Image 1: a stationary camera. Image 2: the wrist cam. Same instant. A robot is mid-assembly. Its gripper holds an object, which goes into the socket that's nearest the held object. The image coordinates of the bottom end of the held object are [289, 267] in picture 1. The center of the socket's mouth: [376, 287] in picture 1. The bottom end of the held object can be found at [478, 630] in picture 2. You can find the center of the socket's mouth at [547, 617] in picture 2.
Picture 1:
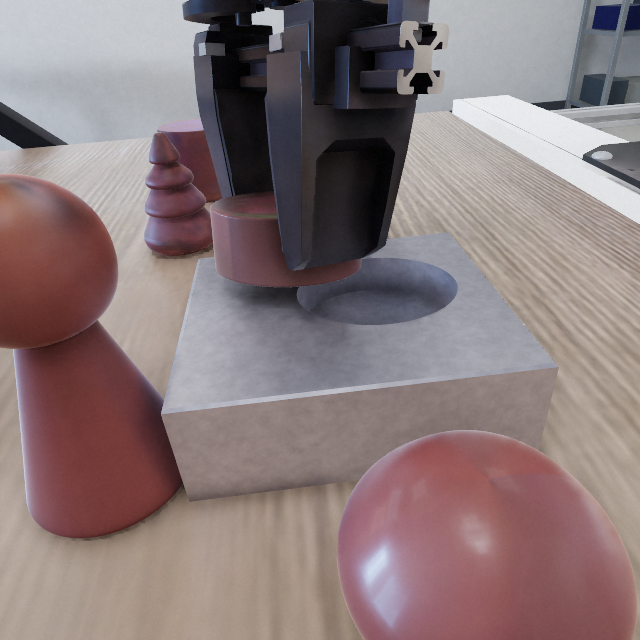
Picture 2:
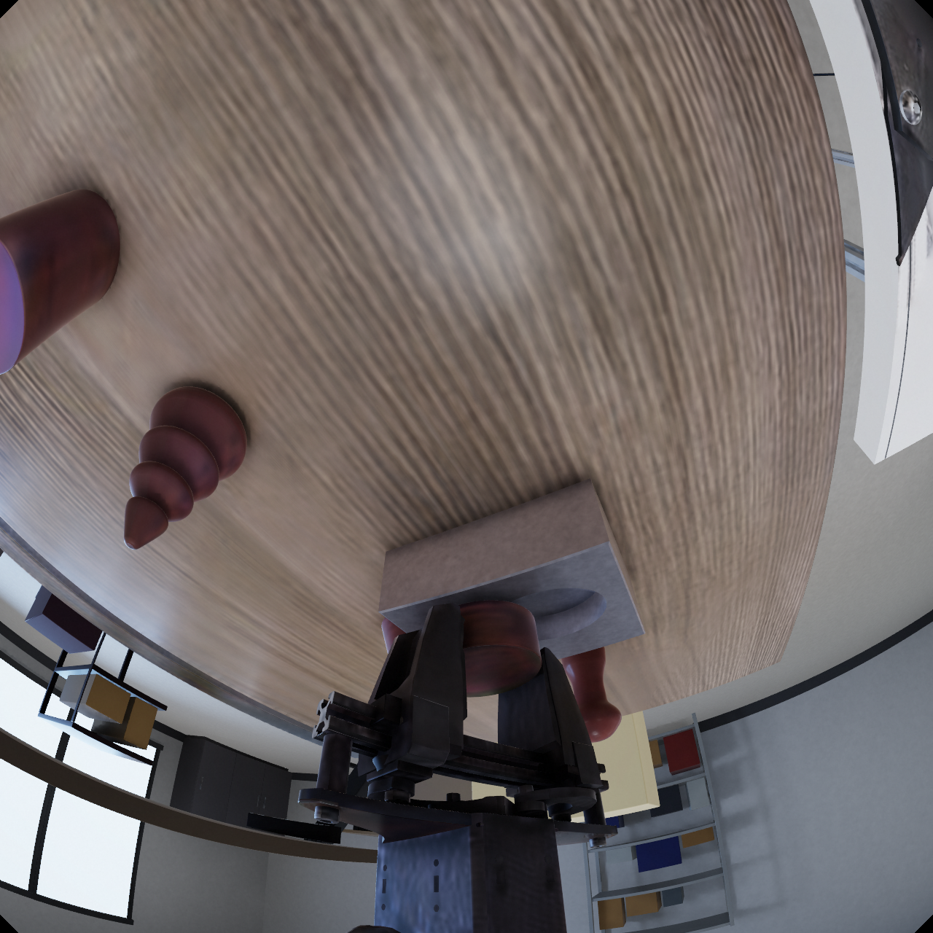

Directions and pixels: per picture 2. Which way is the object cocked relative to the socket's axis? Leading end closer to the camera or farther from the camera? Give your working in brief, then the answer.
If it were straight, the object would be seen about 62° from end-on
It's seen about 54° from end-on
Its tail end leans 62 - 54 = 8° closer to the camera, so its leading end points farther from the camera
Answer: Farther

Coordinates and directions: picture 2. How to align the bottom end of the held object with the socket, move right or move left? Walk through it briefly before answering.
Leading end at [478, 630], socket at [547, 617]
Gap along the axis ≈ 3.8 mm
Pushed straight in, it lands at [478, 621]
Its miss has a component of 70.1 px left
Scale that way ≈ 2.8 px/mm
Offset = 70.1 / 2.8 = 25.0 mm
Answer: Right

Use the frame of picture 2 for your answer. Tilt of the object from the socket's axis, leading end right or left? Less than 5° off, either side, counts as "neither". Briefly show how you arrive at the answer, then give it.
Leading end at [478, 630]
10 mm back along its center line: [479, 654]
If it were straight, that would be at [479, 655]
The difference has a component of 0.7 px right
At about 2.95 px/mm, that's 0.7 / 2.95 = 0.2 mm
Its tail end leans asin(0.2 / 10) = 1° that way, so its leading end points left
Answer: neither
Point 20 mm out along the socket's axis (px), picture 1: [375, 217]
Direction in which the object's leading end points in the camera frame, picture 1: [0.01, 0.90, 0.43]
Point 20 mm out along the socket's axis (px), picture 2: [554, 667]
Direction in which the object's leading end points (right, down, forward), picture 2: [-0.02, -0.55, 0.84]
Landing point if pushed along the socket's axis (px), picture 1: [290, 278]

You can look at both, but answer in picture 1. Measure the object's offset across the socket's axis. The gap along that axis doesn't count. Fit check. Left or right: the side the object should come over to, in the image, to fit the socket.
Right

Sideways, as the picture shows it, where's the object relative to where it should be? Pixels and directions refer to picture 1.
Too far left

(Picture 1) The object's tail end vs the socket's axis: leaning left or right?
Right

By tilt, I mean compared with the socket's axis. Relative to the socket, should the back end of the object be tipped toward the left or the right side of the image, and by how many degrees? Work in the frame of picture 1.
Toward the left side, 3 degrees
